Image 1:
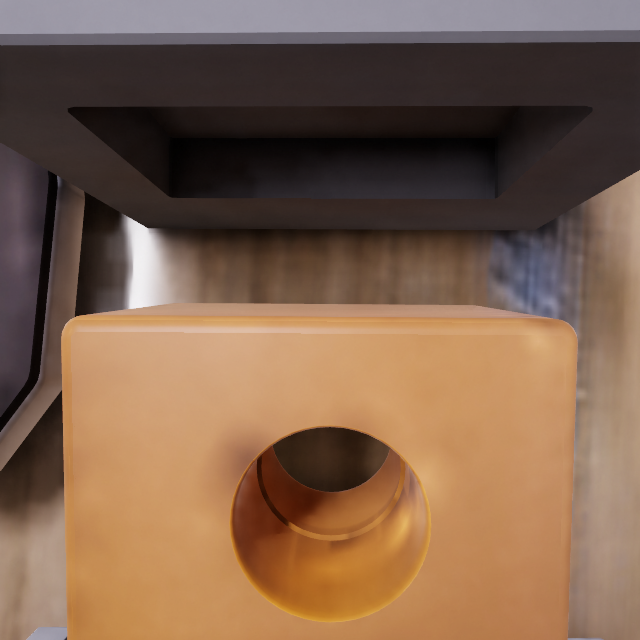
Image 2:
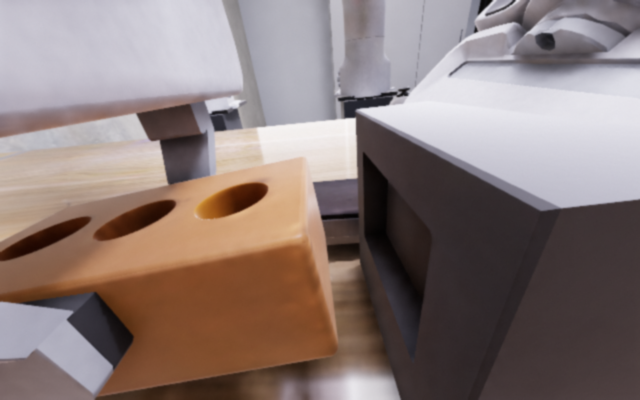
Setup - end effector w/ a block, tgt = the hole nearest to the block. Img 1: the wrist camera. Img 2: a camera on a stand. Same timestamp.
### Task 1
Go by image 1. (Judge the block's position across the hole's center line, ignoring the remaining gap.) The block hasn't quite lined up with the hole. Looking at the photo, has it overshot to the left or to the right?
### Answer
It has overshot to the left.
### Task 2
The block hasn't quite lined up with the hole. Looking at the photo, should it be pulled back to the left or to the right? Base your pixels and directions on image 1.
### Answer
It should be pulled back to the right.
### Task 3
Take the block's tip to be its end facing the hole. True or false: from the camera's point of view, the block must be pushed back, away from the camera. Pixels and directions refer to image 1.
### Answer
True
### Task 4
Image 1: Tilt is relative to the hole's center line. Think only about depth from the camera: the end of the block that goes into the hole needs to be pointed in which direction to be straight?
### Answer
Away from the camera
